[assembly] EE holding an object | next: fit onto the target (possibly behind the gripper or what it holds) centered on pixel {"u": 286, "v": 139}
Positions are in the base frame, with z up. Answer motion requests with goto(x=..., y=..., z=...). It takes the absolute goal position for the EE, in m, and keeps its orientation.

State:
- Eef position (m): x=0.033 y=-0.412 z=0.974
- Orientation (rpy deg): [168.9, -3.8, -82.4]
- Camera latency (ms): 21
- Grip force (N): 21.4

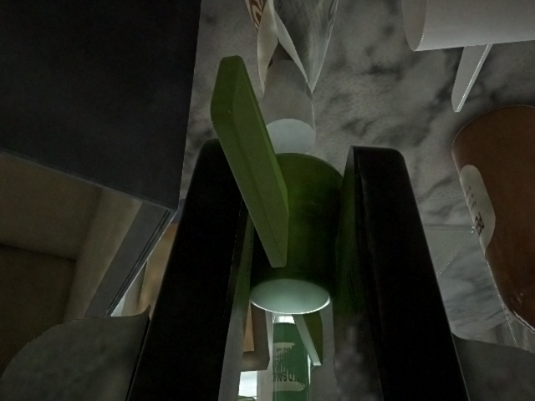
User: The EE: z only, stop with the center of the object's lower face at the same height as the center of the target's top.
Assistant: goto(x=0.033, y=-0.412, z=0.967)

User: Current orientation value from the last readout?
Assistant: [168.9, -3.8, -82.4]
